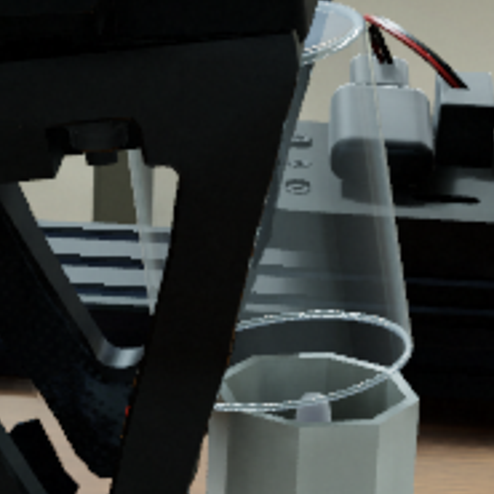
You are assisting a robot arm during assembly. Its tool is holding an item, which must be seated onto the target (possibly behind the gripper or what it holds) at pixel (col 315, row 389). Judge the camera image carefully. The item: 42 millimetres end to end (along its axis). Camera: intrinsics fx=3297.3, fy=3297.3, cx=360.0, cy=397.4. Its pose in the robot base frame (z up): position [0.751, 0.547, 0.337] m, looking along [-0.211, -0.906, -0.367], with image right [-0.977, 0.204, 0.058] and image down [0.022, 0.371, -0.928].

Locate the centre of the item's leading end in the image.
x=286, y=362
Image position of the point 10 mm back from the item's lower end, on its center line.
x=275, y=285
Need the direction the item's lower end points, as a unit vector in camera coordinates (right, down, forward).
[0.12, 0.92, 0.37]
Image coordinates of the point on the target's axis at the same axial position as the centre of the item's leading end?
x=316, y=362
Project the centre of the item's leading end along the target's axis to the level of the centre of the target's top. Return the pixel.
x=285, y=388
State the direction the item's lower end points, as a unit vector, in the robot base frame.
[-0.18, 0.03, -0.98]
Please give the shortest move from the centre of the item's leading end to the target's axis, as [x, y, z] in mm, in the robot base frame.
[-3.7, 0.2, 0.0]
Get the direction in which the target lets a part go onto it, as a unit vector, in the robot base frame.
[0.00, 0.00, -1.00]
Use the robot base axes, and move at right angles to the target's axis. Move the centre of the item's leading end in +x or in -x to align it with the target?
-x
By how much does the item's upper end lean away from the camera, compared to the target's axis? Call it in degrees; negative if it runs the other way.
0
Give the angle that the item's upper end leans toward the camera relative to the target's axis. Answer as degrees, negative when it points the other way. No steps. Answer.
0
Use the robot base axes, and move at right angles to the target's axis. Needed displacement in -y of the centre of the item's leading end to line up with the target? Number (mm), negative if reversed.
-0.2
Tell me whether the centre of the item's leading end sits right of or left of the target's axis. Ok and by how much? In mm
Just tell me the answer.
Left, 3.7 mm
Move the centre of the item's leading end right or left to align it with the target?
Right
